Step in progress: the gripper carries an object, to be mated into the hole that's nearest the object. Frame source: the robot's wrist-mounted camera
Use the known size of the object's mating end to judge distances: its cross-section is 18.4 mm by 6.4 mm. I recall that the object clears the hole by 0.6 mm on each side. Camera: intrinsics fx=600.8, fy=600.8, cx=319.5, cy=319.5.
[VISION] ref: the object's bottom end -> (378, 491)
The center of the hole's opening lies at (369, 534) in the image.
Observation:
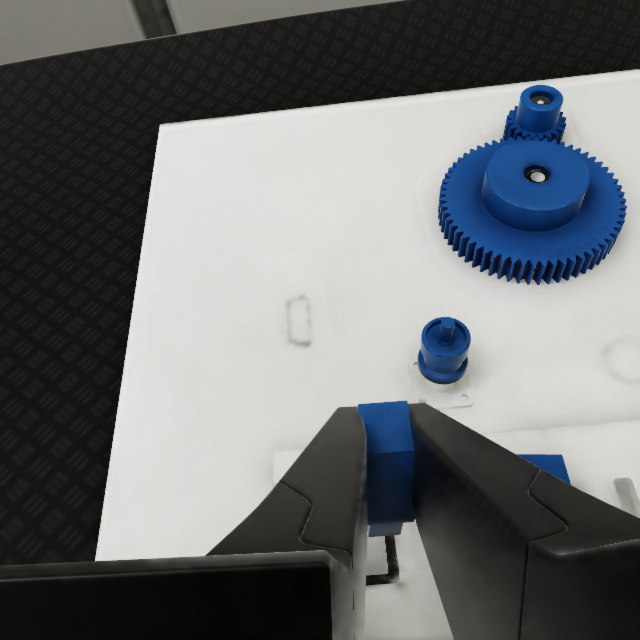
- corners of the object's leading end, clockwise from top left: (357, 451), (387, 449), (400, 534), (368, 537)
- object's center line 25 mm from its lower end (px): (386, 431)
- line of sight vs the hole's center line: 14 degrees
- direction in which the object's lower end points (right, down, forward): [0.02, 0.64, 0.77]
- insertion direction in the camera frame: [0.10, 0.55, 0.83]

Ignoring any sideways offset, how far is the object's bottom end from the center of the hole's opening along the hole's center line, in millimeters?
Can't tell exactly when looking along the axis: probably 25 to 42 mm. A side view would settle it.
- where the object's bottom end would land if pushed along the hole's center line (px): (380, 534)
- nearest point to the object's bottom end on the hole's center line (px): (364, 490)
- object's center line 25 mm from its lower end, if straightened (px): (375, 445)

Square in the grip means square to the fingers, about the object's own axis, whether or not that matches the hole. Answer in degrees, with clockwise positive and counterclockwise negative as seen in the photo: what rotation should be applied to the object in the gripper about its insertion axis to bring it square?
+2°

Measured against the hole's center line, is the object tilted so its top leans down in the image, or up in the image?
up

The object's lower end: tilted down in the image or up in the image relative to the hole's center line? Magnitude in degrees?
down, 6 degrees

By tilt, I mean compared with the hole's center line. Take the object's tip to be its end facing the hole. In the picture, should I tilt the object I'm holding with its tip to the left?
No

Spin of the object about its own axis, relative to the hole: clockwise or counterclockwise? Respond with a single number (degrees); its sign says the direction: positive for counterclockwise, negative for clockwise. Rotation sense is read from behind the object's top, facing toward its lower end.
2

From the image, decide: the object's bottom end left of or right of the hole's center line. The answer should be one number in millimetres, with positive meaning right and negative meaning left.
3

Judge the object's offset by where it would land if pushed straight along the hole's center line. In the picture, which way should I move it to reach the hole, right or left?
left
